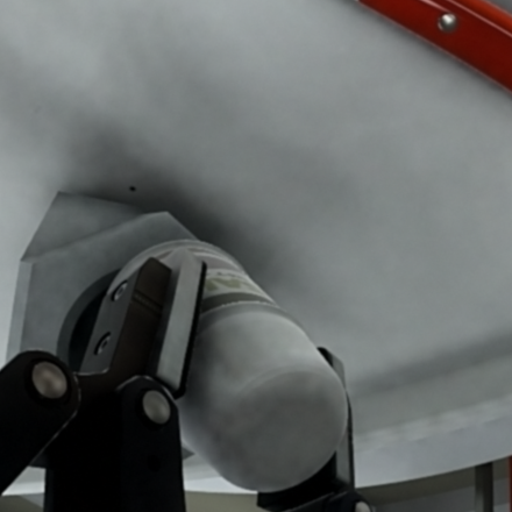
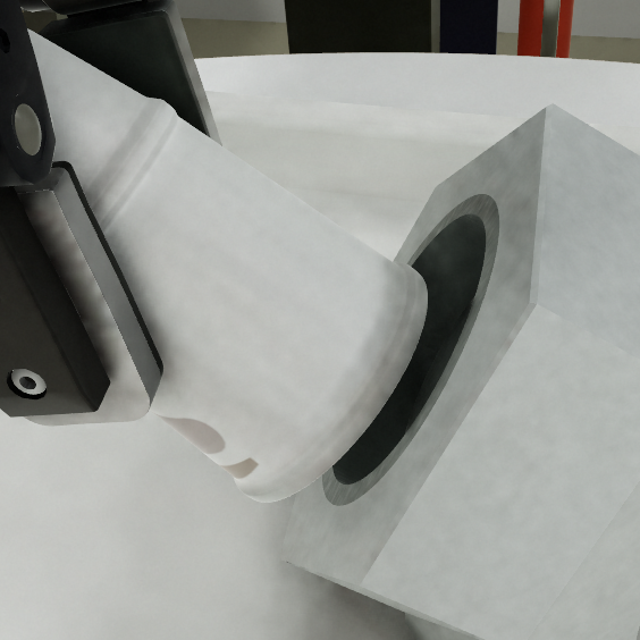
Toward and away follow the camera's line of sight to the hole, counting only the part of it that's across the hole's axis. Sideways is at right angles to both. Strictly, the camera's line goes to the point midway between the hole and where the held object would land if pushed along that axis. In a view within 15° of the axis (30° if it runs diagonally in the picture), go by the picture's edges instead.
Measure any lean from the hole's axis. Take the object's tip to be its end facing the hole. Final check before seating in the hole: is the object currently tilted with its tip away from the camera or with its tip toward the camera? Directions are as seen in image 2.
It is tilted with its tip 8° away from the camera.
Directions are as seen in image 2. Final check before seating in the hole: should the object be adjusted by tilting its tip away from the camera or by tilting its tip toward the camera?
It should be adjusted by tilting its tip 8° toward the camera.
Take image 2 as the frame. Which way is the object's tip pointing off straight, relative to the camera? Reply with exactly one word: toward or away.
away
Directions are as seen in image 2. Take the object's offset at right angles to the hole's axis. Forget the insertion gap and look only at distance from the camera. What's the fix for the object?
Move it toward the camera.
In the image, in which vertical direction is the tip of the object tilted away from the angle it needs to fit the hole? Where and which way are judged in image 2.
Down
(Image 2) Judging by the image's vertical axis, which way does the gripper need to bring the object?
Up
